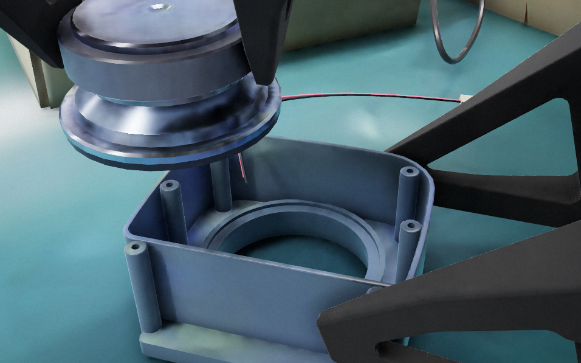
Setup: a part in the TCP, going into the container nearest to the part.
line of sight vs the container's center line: 53°
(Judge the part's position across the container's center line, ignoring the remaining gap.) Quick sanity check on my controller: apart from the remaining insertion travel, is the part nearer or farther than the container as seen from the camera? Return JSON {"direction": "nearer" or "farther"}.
{"direction": "nearer"}
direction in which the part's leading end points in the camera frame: [0.01, 0.81, 0.59]
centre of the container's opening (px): (290, 194)
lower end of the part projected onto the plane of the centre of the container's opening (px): (189, 216)
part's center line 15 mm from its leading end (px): (166, 53)
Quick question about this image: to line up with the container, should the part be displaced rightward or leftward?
It should be displaced rightward.
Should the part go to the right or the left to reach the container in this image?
The right
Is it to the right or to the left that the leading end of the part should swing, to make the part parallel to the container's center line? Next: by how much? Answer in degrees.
0°
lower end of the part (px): (174, 110)
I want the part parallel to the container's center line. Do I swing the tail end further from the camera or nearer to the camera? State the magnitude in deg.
0°
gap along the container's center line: 33.1 mm
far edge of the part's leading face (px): (177, 63)
